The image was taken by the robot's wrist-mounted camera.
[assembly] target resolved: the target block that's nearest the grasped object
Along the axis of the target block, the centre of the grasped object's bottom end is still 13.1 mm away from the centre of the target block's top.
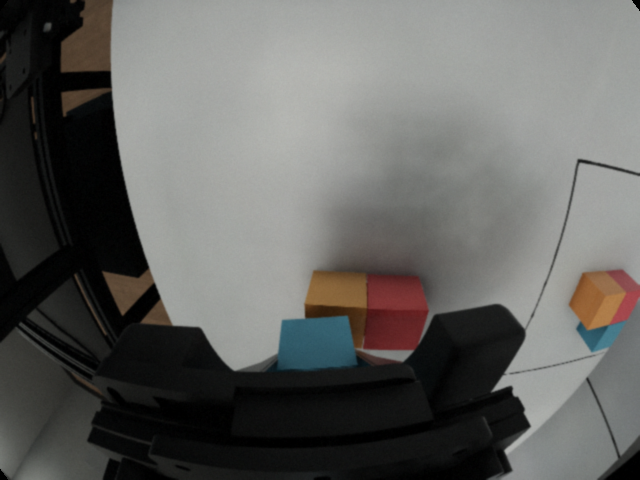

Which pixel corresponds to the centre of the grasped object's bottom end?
(316, 341)

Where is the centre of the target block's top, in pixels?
(334, 328)

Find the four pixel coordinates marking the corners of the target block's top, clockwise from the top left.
(303, 303), (367, 307), (362, 349), (306, 345)

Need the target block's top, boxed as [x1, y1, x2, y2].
[303, 303, 367, 349]

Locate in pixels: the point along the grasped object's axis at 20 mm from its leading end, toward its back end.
(317, 364)

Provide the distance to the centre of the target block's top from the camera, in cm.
18.5 cm

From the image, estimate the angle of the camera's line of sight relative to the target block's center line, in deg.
45.5°

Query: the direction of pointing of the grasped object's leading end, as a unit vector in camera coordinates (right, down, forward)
[-0.04, -0.39, 0.92]

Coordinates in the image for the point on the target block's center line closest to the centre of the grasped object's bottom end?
(333, 342)

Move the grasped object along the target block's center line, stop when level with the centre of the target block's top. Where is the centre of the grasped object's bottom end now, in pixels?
(319, 327)

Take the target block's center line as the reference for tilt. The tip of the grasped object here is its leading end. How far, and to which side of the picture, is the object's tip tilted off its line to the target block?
9.2° to the left

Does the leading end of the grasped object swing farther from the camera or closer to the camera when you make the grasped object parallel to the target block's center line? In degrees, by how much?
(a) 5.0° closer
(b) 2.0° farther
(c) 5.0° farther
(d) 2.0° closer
a

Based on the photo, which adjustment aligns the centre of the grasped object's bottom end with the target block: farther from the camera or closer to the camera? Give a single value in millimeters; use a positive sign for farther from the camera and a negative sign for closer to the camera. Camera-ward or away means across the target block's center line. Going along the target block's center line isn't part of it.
-1

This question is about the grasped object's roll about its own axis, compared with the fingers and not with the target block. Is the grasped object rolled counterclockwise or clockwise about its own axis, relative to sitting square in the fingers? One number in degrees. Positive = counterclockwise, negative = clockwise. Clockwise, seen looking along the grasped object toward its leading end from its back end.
1.4
